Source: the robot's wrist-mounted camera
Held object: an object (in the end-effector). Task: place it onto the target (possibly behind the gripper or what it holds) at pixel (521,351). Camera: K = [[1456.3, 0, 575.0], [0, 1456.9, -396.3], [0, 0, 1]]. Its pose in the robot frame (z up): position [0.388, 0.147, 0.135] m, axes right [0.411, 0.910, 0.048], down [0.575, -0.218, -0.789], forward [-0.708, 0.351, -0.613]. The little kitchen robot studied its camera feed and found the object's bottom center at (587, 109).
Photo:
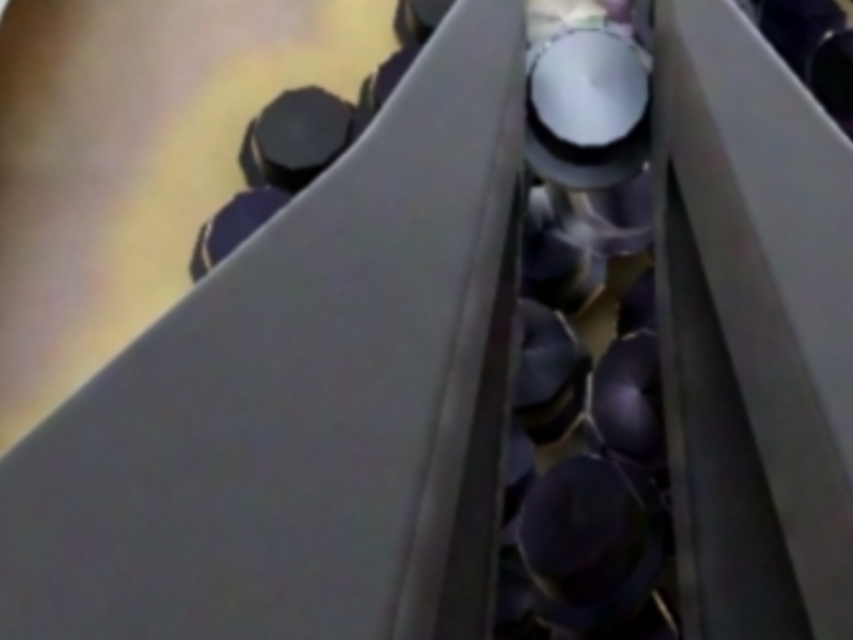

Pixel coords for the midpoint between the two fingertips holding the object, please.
(591, 20)
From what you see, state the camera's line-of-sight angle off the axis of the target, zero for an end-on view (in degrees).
25
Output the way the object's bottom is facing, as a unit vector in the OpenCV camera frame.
[-0.03, 0.63, 0.77]
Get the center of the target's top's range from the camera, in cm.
14.3 cm
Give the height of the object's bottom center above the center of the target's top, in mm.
25.2
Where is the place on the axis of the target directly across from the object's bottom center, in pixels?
(530, 195)
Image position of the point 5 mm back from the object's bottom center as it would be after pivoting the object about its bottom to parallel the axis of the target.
(590, 73)
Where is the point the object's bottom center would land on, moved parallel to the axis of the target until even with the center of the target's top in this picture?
(572, 268)
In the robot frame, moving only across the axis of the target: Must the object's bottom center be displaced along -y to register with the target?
Yes
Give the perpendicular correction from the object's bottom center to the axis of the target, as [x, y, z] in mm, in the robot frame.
[5.0, -7.1, 0.0]
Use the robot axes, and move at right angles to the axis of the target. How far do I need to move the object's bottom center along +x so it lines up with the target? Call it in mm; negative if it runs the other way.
5.0
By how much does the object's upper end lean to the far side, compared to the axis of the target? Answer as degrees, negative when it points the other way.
-13
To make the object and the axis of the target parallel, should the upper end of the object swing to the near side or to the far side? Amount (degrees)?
13 degrees to the far side
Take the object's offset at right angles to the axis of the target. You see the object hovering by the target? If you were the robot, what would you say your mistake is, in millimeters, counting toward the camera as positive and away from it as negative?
-7.7 mm
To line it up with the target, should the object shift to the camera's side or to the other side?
the camera's side
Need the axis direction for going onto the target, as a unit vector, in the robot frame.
[0.00, 0.00, -1.00]
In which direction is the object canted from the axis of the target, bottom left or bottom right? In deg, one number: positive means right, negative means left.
0
